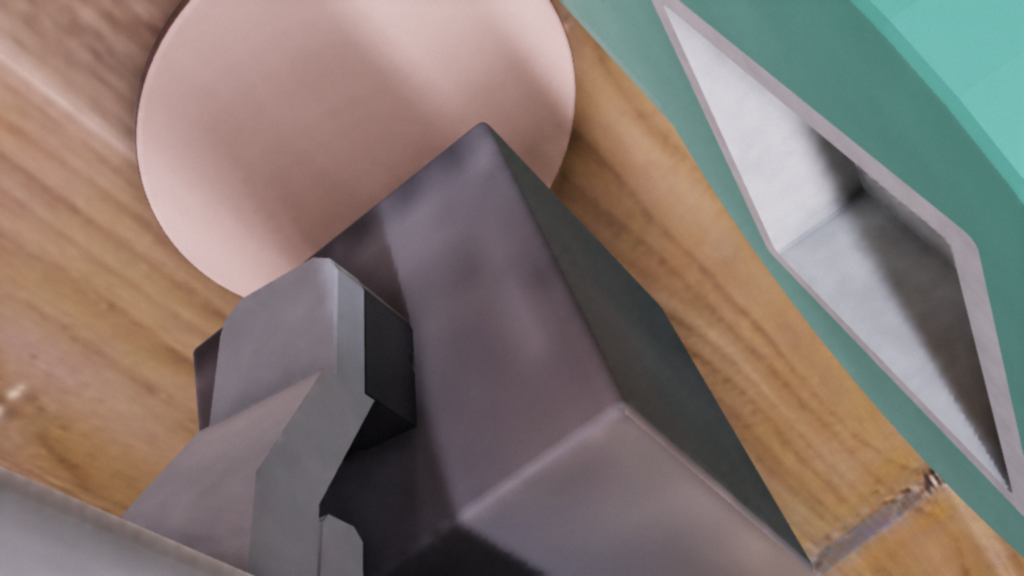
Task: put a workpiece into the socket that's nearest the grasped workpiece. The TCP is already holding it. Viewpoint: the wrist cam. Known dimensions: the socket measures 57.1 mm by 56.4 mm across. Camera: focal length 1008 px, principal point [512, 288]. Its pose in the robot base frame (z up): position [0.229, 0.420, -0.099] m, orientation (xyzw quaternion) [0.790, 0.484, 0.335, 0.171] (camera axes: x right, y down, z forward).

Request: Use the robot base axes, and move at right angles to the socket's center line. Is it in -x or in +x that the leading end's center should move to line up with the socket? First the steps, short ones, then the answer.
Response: Move down in the image ≈ 3.6 mm, along [0.61, 0.10, 0.79]
Move away from the camera ≈ 3.1 mm, along [0.77, 0.13, -0.62]
x: 3.6 × 0.61 + 3.1 × 0.77 = 4.6 mm
Answer: +x

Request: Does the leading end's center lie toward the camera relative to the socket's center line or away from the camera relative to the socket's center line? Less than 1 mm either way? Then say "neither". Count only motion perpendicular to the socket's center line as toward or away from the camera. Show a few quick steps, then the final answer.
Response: Leading end at [649, 342], socket at [836, 247]
Gap along the axis ≈ 27.6 mm
Pushed straight in, it lands at [823, 222]
Its miss has a component of 5.2 px toward the camera
Scale that way ≈ 1.69 px/mm
Offset = 5.2 / 1.69 = 3.1 mm
Answer: Toward

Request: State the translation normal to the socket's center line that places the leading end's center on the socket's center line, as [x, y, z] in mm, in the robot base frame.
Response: [4.6, 0.8, 0.9]

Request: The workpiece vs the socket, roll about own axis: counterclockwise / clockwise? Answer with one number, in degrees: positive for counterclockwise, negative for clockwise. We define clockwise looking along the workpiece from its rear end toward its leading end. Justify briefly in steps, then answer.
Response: Across its leading end, its midline runs from [582, 221] to [738, 504]
Matched to the socket, that would run from [581, 220] to [739, 505]
So it's rolled about 1° counterclockwise
Answer: 1

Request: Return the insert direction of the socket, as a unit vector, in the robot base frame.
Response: [-0.17, 0.99, 0.00]

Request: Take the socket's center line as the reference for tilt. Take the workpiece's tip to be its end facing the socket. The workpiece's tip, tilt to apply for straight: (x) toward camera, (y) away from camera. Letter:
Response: y

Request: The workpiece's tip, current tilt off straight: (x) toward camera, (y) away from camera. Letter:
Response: x

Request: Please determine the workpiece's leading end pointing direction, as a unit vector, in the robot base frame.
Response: [-0.29, 0.95, 0.10]
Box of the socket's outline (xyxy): [661, 2, 1013, 495]
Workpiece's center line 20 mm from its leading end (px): [530, 426]
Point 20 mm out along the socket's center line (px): [711, 333]
